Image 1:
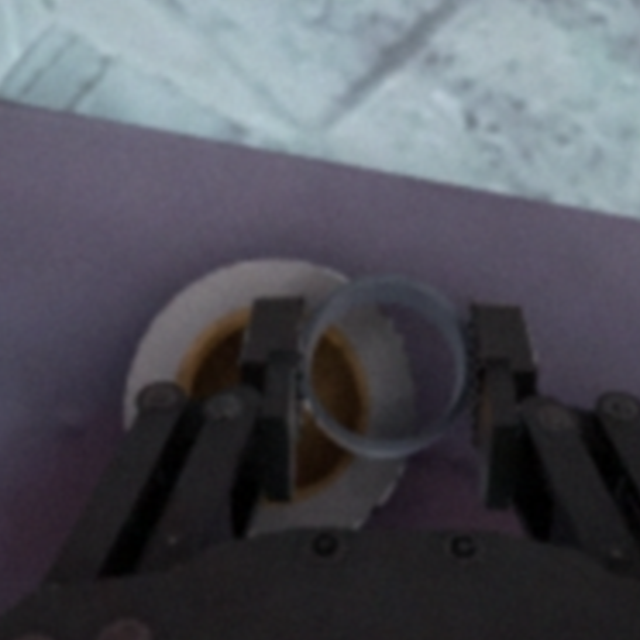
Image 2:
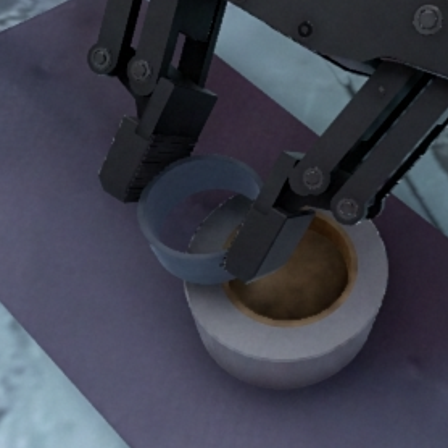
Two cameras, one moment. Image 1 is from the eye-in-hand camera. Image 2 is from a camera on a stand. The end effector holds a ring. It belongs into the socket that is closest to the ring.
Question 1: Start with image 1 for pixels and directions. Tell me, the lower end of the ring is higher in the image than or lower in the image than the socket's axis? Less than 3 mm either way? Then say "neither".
higher

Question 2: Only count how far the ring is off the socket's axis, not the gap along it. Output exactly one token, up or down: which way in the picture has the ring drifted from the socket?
up

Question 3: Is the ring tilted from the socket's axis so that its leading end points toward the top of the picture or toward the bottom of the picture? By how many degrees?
down, 4.0 degrees

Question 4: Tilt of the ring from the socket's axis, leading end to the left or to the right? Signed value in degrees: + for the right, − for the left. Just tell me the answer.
-0.7
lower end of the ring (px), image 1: (383, 373)
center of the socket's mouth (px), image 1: (270, 402)
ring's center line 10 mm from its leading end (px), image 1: (385, 364)
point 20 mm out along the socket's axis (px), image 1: (259, 395)
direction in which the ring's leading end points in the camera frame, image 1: [0.01, 0.31, 0.95]
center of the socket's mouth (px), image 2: (290, 262)
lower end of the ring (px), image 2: (214, 231)
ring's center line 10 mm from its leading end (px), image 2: (207, 213)
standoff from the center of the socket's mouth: 3.1 mm
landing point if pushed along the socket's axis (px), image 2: (215, 237)
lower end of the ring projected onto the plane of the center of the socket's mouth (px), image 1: (382, 374)

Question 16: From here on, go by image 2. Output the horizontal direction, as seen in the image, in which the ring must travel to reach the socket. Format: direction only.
right

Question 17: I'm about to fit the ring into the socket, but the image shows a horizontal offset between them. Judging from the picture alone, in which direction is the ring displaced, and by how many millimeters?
Left, 18.6 mm.

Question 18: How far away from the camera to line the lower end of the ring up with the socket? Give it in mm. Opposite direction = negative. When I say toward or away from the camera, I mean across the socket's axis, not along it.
-10.1

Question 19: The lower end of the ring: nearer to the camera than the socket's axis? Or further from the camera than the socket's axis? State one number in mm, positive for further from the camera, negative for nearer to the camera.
10.1
